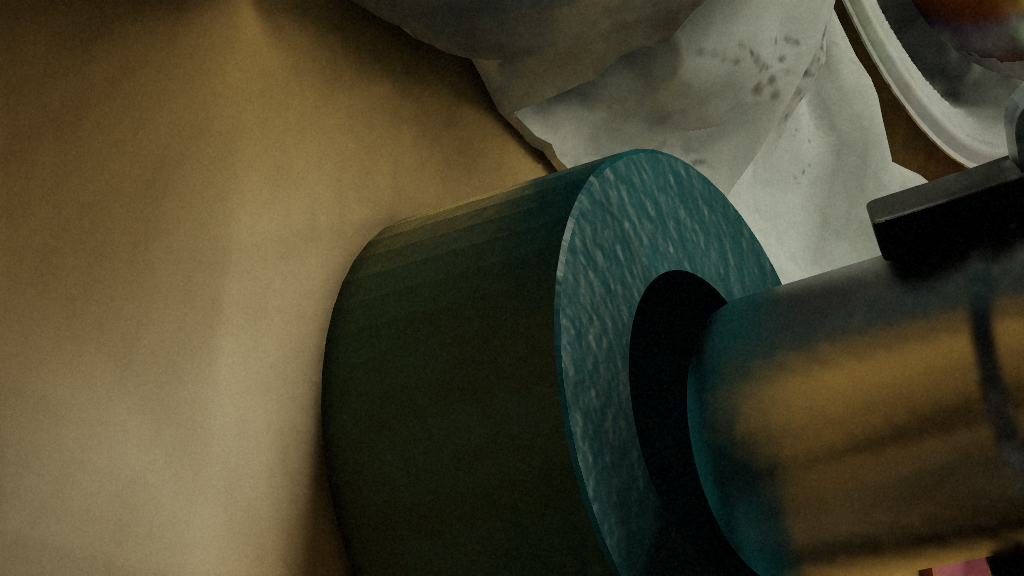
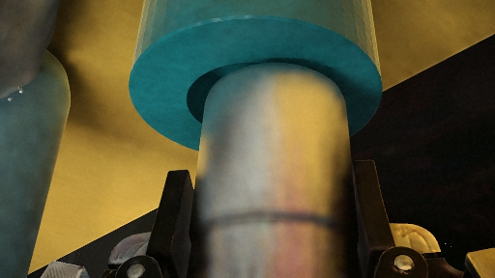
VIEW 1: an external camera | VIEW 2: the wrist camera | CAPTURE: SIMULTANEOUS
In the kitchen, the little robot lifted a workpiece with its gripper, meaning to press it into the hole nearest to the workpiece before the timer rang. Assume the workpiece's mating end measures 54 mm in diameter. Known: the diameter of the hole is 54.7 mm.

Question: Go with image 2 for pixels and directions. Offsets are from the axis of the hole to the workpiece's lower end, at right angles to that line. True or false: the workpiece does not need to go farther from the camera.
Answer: False

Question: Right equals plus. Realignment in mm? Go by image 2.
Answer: -8 mm

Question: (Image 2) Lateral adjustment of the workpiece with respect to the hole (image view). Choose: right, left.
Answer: Left

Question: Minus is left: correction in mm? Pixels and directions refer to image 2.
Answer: -8 mm
